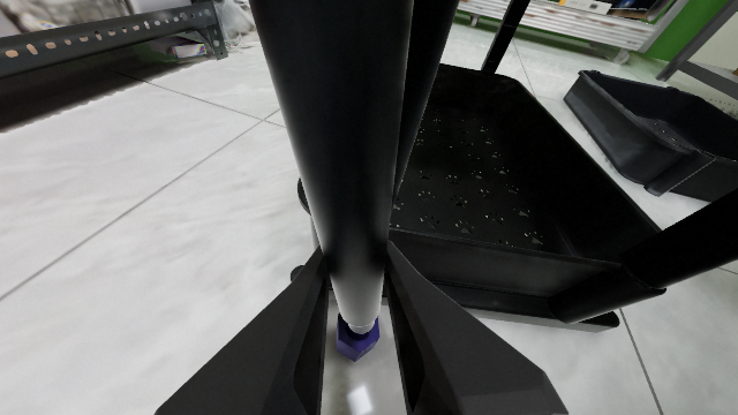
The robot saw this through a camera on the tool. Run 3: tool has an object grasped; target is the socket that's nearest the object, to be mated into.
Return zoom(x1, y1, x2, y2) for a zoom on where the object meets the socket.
zoom(290, 250, 410, 370)
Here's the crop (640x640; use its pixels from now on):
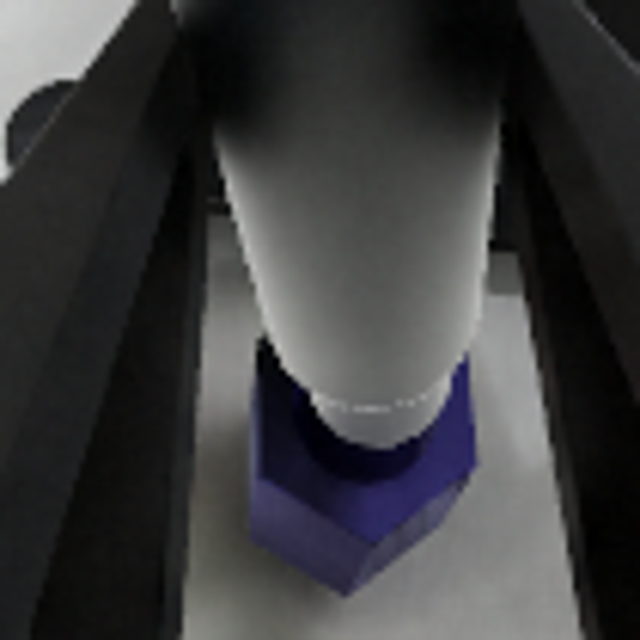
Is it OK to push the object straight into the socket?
Not yet. Swing the object's top 6.9 deg right and 3.9 deg away from the camera, pivoting on its leading end. Then guide it straight in.
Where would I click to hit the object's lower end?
(379, 368)
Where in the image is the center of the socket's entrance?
(366, 400)
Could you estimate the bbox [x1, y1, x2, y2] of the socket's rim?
[292, 325, 439, 483]
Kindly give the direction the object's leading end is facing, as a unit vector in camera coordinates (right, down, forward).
[0.00, 0.65, 0.76]
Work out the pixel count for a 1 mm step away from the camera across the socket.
6.7
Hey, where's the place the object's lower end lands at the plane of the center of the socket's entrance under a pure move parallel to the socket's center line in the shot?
(368, 400)
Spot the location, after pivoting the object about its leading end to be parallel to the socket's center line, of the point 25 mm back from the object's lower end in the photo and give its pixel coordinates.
(400, 309)
